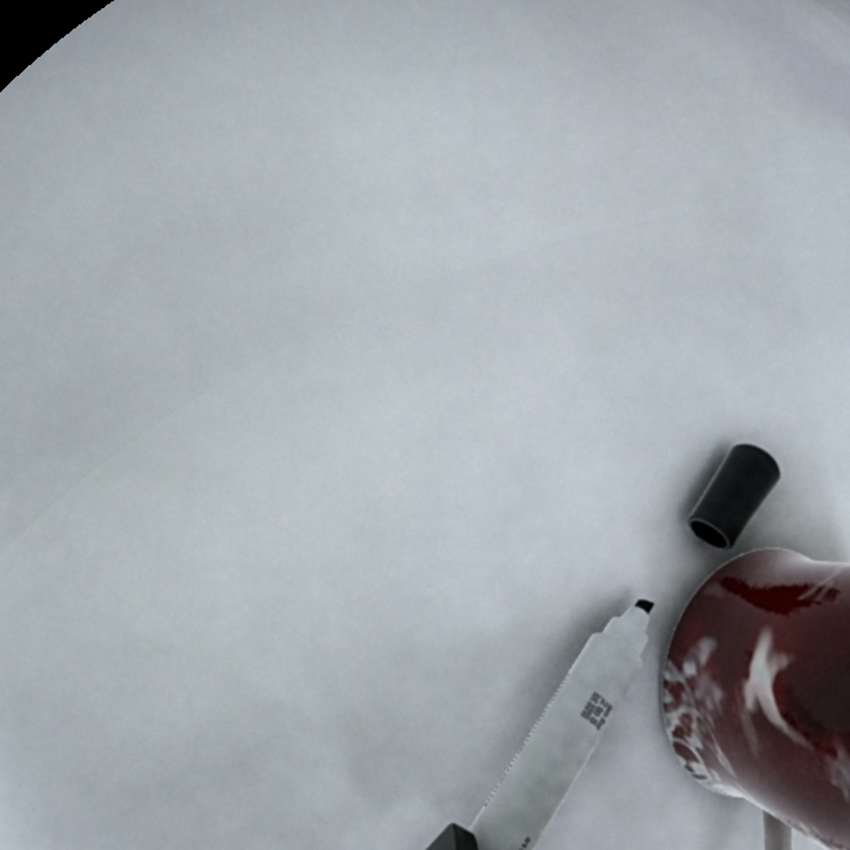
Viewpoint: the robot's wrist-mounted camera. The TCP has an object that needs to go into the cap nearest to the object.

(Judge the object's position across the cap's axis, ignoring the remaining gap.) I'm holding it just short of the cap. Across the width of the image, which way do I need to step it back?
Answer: To the right.
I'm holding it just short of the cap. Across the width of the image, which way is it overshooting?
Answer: To the left.
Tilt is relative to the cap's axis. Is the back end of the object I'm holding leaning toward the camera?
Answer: Yes.
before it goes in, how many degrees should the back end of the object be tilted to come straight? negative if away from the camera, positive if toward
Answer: -15°
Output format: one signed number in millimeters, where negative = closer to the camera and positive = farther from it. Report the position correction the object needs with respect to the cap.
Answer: 4.3
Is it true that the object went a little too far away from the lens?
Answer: No
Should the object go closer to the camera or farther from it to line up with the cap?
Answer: Farther
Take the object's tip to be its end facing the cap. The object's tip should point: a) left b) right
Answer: b
